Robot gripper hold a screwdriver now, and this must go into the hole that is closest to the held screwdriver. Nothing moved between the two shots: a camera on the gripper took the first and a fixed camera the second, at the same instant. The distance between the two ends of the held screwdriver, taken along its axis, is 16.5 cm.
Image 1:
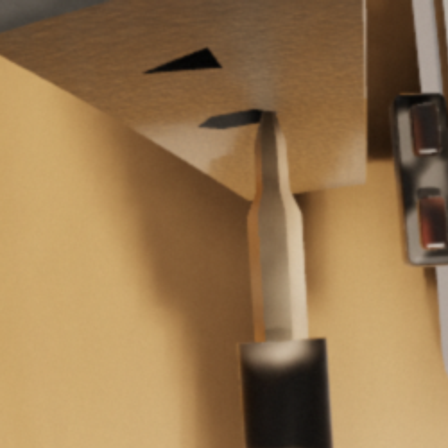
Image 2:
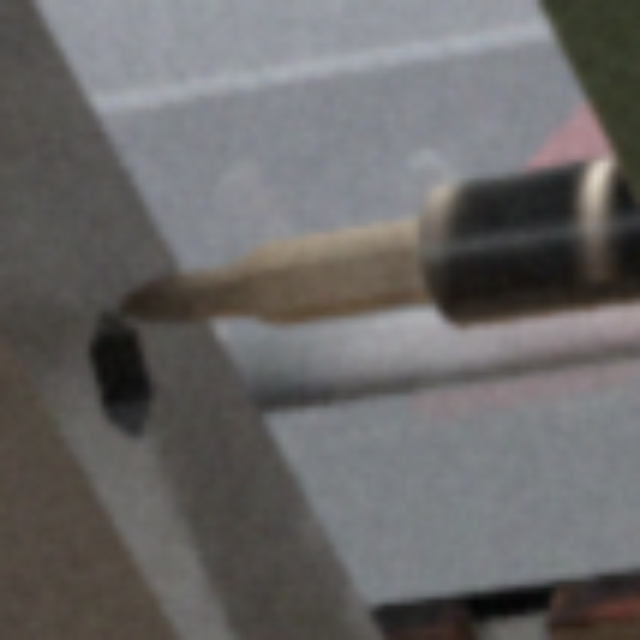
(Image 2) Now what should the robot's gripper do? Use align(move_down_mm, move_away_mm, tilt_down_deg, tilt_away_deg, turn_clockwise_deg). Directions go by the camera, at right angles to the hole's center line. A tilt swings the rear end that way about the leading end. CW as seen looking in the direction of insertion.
align(3.2, -0.8, -2, 5, 0)
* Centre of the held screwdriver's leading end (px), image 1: (268, 112)
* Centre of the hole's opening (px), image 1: (237, 119)
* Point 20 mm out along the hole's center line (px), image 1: (274, 355)
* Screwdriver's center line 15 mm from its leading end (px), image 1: (278, 296)
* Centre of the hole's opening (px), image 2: (121, 374)
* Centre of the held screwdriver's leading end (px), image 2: (121, 308)
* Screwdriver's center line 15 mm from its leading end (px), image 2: (389, 266)
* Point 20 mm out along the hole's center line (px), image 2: (495, 305)
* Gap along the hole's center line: 0.3 mm
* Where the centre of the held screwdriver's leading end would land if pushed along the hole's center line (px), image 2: (116, 309)
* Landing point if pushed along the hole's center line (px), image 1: (267, 109)
